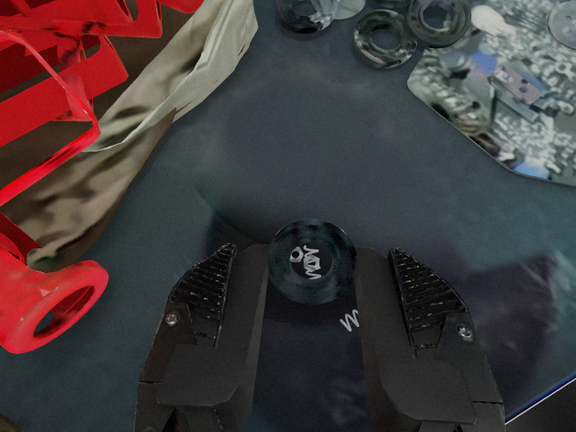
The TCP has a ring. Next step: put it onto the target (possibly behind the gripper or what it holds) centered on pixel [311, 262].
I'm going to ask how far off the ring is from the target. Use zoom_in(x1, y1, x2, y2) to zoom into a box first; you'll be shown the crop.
zoom_in(230, 180, 380, 330)
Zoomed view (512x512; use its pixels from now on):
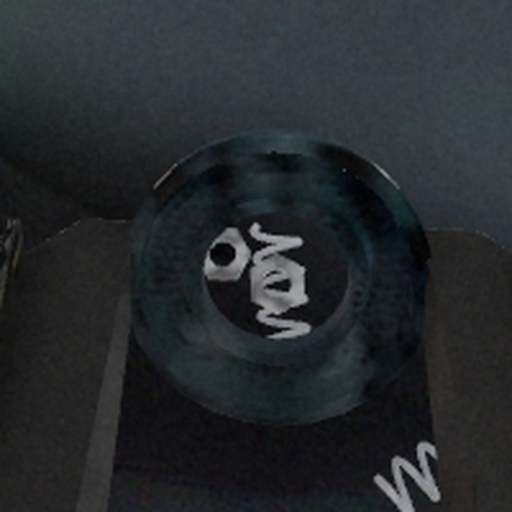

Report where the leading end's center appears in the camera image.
(276, 271)

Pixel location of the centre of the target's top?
(276, 282)

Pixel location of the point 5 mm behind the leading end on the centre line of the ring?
(275, 283)

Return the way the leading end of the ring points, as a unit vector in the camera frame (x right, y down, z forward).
[0.09, -0.23, 0.97]

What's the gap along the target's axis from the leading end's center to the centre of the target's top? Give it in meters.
Unclear when looking along the axis: about 0.009 to 0.028 m. A look from the side would settle it.

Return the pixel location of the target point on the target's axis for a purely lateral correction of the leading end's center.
(278, 273)

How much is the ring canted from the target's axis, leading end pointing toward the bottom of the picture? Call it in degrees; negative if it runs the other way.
-28

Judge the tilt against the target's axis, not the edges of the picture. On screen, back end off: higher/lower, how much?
Lower, 28°

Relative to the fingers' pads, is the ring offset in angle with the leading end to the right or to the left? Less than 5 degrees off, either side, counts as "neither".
neither

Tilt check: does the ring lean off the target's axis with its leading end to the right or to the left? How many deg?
right, 3 degrees
